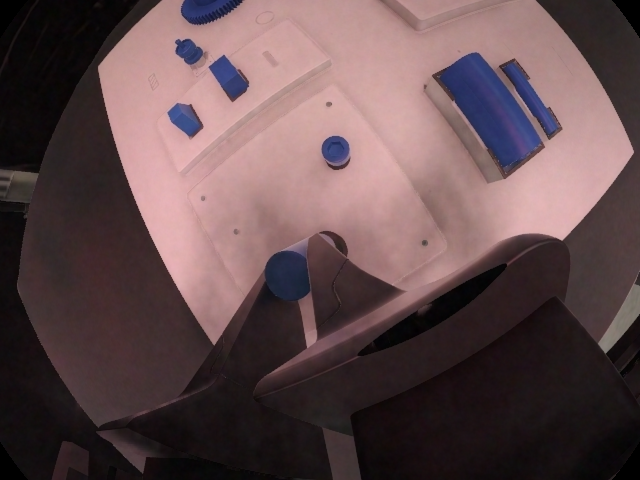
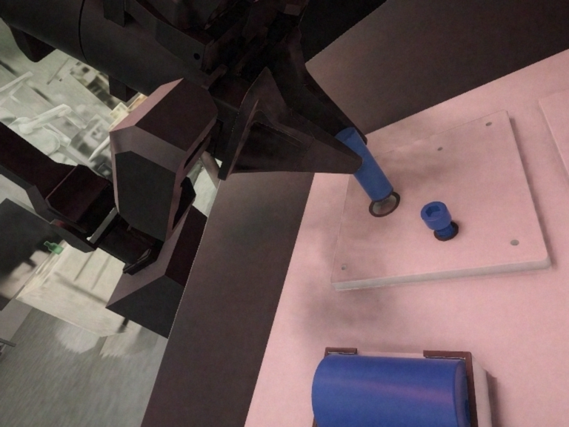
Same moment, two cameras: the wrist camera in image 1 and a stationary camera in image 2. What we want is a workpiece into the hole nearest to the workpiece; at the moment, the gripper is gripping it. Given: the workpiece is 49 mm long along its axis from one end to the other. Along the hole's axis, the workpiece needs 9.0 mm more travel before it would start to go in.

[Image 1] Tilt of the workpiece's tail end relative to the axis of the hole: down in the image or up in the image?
Down

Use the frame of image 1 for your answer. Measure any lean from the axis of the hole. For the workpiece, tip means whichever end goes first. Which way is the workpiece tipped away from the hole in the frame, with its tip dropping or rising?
rising

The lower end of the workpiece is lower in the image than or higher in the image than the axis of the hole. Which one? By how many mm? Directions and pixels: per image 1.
2.2 mm higher

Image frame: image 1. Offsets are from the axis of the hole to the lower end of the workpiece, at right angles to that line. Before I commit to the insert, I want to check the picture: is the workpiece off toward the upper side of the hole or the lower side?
It's off toward the upper side in the picture.

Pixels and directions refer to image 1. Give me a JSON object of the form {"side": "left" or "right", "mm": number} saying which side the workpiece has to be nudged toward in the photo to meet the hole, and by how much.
{"side": "right", "mm": 2.3}

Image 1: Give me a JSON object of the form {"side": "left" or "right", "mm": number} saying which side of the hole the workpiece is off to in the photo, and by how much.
{"side": "left", "mm": 2.3}

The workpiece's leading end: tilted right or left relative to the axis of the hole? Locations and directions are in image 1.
Right

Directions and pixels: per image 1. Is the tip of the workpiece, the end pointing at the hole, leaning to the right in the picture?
Yes
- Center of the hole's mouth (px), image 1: [326, 252]
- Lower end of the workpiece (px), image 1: [319, 249]
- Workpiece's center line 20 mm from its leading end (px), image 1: [310, 257]
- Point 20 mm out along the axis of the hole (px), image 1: [321, 257]
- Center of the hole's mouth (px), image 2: [383, 204]
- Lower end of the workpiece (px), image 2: [382, 193]
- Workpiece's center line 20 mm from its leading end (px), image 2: [367, 171]
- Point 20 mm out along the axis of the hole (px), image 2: [369, 184]
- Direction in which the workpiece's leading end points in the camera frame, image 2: [0.60, 0.65, 0.46]
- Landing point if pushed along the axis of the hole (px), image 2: [388, 202]
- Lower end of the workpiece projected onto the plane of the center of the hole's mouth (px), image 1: [322, 247]
